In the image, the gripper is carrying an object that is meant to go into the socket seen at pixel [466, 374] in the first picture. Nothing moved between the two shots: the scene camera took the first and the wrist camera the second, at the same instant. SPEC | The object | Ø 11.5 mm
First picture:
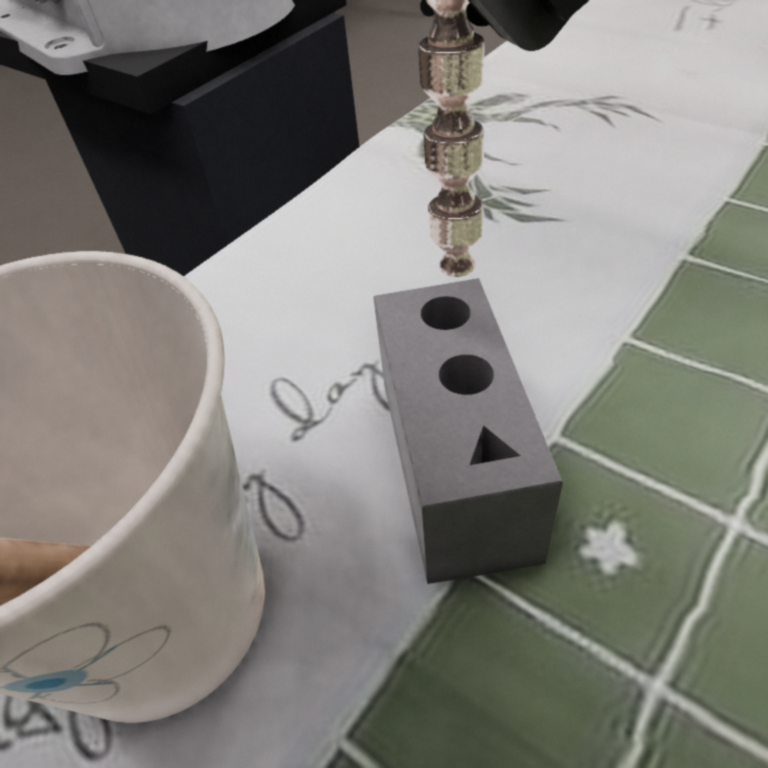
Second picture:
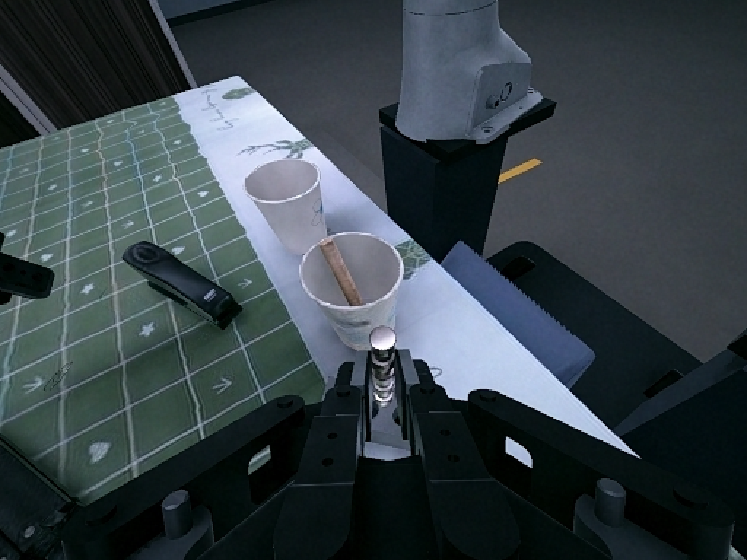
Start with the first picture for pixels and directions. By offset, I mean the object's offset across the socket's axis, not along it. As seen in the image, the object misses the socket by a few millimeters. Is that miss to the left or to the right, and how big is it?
To the left, 2 mm
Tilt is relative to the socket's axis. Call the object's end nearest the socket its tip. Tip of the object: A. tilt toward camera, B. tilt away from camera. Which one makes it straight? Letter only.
B
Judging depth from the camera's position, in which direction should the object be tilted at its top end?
Toward the camera's position
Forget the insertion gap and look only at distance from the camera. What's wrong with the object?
Too far from the camera.
